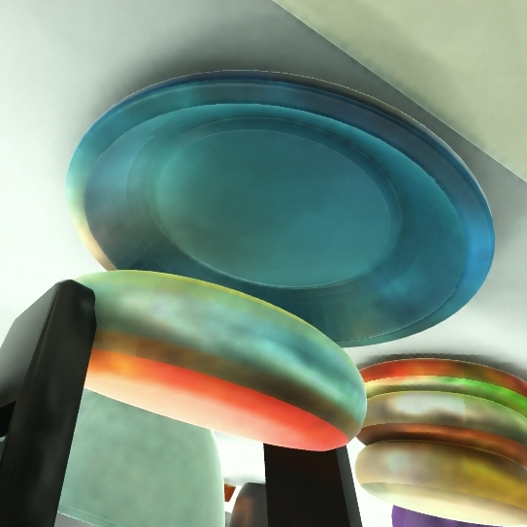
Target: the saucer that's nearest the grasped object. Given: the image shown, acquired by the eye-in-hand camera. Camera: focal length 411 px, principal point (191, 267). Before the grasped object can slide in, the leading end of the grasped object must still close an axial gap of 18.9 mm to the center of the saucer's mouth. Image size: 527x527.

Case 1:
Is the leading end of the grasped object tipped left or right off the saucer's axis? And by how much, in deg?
right, 1.5°
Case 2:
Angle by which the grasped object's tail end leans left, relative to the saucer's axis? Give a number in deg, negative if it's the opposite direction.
1.5
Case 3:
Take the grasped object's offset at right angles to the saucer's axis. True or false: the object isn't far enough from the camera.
False
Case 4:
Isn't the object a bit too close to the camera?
No
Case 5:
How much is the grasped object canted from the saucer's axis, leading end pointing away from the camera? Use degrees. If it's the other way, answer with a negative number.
-8.2
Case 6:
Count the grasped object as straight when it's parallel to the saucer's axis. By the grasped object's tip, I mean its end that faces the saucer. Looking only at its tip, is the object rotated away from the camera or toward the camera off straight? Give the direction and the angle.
Toward the camera, 8.2°
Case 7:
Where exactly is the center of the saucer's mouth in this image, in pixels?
(260, 260)
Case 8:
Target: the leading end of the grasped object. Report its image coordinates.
(210, 331)
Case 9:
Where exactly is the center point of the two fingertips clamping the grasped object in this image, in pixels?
(204, 348)
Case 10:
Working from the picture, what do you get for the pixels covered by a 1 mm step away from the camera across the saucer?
2.4
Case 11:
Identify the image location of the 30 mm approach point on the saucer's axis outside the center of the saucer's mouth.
(238, 373)
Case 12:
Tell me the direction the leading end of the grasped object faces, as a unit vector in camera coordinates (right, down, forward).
[0.27, -0.87, 0.41]
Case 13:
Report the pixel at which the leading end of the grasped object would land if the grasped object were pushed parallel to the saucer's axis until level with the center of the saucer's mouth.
(225, 268)
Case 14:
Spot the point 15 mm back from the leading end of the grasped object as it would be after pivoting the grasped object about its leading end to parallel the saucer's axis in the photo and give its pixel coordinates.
(195, 391)
